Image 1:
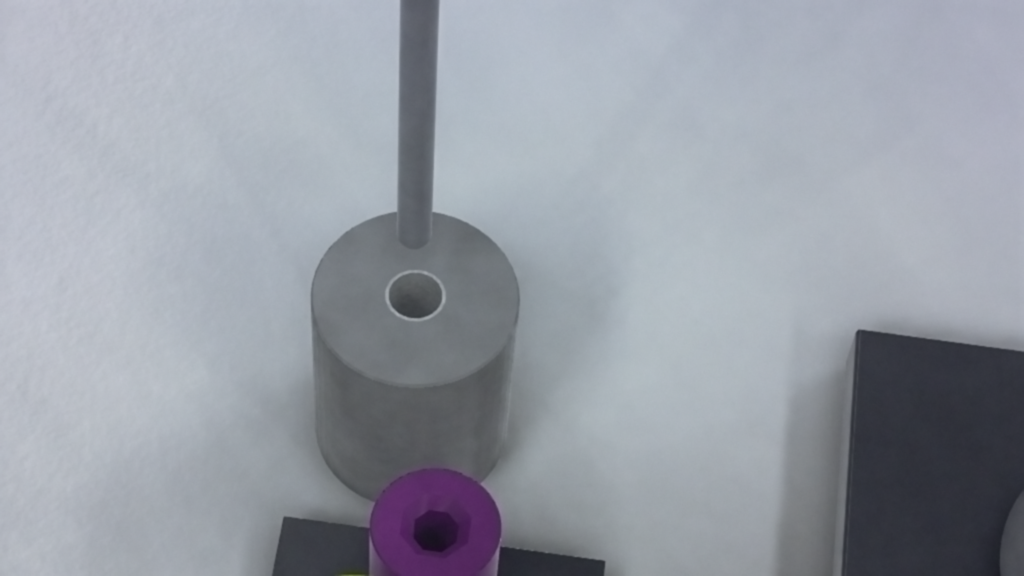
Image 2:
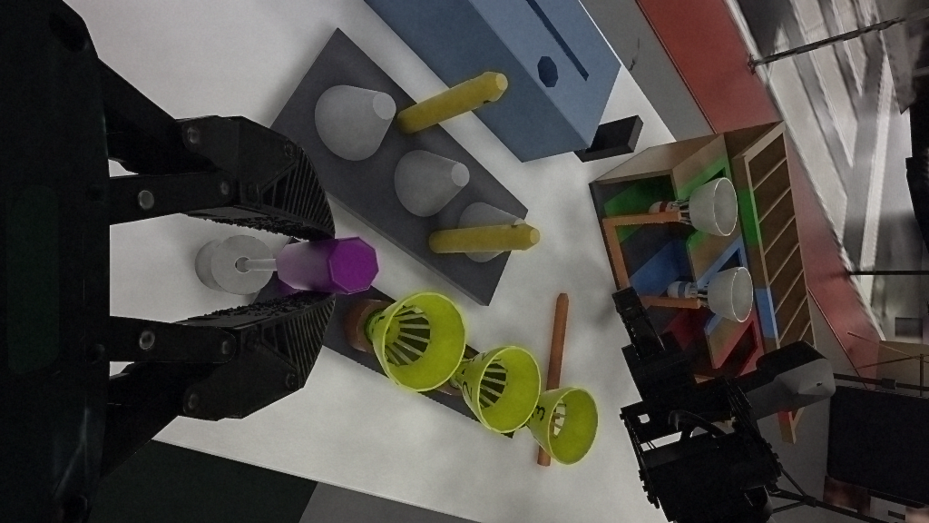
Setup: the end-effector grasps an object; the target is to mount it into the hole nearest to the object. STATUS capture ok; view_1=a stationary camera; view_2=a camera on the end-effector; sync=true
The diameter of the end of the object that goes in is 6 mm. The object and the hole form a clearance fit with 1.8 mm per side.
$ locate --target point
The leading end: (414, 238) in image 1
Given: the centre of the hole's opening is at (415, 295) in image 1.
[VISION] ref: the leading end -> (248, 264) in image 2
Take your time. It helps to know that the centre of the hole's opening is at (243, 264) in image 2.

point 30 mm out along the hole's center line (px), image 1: (418, 199)
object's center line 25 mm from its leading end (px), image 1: (416, 153)
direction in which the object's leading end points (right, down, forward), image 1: [-0.05, 0.54, 0.84]
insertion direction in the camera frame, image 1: [-0.05, 0.53, 0.84]
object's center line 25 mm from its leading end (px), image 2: (260, 264)
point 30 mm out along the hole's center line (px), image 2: (258, 264)
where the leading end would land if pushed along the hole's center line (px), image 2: (240, 264)
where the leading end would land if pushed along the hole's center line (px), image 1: (412, 288)

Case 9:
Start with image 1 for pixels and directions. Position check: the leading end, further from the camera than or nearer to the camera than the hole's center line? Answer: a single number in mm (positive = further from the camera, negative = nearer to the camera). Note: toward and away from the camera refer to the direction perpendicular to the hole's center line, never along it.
1.5

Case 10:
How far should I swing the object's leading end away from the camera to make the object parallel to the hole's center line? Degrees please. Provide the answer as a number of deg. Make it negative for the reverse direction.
1

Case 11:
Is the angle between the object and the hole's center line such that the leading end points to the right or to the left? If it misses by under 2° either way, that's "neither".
neither

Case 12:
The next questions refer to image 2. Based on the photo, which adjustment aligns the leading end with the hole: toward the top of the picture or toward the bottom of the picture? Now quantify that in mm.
0.1 mm down
